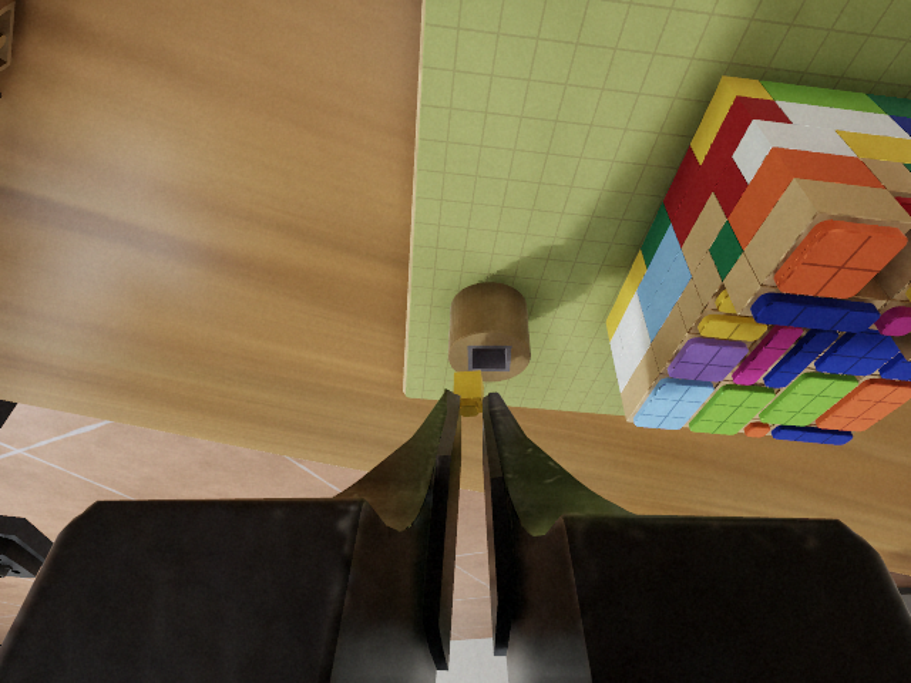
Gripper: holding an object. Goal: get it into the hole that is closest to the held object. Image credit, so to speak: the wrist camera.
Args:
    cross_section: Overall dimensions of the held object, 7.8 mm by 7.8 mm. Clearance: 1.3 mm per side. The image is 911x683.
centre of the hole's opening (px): [489, 358]
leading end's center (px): [468, 379]
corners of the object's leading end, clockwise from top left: [453, 372], [480, 370], [483, 385], [457, 387]
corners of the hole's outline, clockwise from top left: [471, 348], [507, 348], [505, 369], [472, 368]
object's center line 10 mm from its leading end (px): [468, 407]
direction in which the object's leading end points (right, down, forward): [0.02, -0.76, 0.65]
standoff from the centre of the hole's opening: 6.1 mm
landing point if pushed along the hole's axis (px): [469, 362]
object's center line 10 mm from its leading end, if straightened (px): [468, 408]
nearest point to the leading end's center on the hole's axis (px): [489, 375]
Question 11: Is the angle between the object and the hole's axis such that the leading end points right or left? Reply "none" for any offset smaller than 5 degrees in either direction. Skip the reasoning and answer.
none
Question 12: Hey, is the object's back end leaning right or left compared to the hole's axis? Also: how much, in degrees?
right, 0.4 degrees
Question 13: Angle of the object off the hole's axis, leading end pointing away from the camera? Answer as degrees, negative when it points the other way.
1.1
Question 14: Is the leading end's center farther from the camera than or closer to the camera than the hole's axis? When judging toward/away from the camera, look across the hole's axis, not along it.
farther
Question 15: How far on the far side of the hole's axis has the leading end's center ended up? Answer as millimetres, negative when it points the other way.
2.0
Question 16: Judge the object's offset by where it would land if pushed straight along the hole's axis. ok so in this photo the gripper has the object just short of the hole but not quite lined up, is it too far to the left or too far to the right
too far to the left
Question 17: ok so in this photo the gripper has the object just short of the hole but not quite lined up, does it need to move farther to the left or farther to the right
farther to the right
